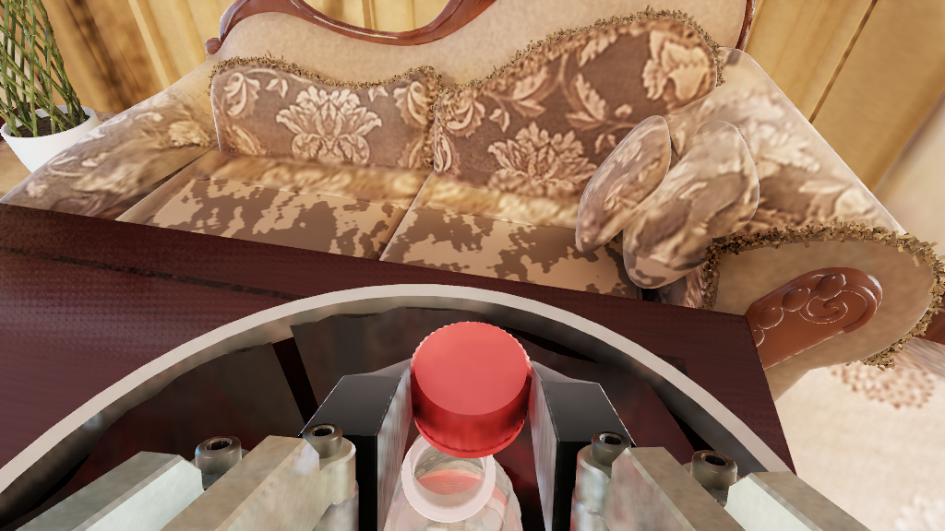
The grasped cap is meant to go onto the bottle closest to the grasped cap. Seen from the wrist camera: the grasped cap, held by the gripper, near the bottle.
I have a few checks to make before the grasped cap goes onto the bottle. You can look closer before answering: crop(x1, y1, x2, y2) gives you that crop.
crop(340, 291, 580, 531)
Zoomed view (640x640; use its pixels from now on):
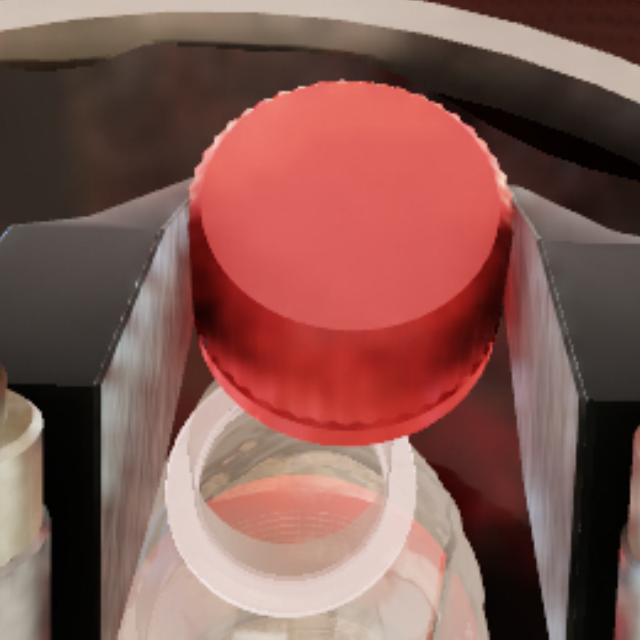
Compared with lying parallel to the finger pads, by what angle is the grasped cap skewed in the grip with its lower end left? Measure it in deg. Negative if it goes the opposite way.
+1
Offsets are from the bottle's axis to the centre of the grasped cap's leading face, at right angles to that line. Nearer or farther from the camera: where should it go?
farther
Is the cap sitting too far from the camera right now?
No
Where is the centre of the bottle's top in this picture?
(291, 478)
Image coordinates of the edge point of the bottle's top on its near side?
(289, 613)
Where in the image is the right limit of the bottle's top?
(417, 477)
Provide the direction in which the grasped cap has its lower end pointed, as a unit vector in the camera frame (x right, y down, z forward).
[-0.03, 0.74, 0.67]
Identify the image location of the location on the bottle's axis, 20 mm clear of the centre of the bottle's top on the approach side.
(289, 402)
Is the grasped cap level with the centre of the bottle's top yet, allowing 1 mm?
No
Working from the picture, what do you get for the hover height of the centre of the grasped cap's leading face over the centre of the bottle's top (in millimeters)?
49.2 mm
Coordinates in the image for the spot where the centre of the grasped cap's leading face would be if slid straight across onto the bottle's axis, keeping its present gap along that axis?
(286, 262)
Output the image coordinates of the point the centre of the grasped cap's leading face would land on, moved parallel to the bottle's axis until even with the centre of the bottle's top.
(339, 511)
